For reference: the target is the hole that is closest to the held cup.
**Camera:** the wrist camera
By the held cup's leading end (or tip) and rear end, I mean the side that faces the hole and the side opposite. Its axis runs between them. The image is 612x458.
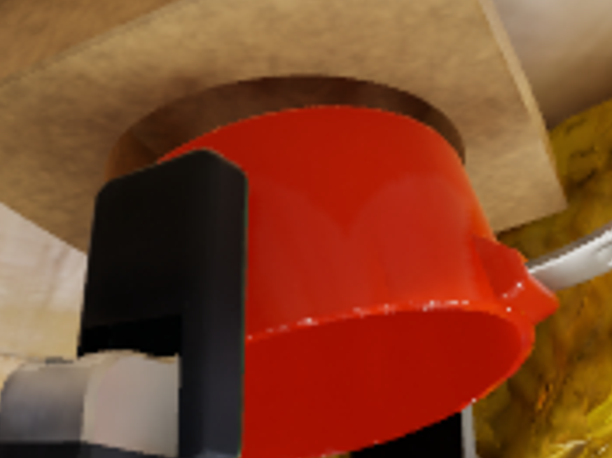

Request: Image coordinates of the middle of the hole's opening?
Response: (286, 187)

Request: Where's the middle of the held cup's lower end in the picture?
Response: (288, 220)

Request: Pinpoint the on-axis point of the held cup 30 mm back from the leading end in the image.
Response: (326, 384)

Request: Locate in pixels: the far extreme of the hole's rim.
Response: (291, 261)

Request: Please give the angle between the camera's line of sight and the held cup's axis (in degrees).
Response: 58°

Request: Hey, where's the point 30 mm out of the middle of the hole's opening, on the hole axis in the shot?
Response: (297, 353)

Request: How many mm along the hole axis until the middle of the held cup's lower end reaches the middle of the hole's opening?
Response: 6 mm

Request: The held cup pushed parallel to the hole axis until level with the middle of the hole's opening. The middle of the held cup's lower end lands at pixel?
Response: (286, 187)

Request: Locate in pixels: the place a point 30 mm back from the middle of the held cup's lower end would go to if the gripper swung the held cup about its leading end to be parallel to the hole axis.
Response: (300, 393)

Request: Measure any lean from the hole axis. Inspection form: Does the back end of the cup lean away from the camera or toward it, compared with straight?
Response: The back end leans 5° toward the camera.

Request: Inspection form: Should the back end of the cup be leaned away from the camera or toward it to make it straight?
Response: The back end should be leaned 5° away from the camera.

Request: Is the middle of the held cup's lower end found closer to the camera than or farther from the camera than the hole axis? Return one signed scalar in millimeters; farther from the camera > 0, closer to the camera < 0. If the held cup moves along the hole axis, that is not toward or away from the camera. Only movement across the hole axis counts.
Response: 0

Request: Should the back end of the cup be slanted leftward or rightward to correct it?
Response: It should be slanted leftward.
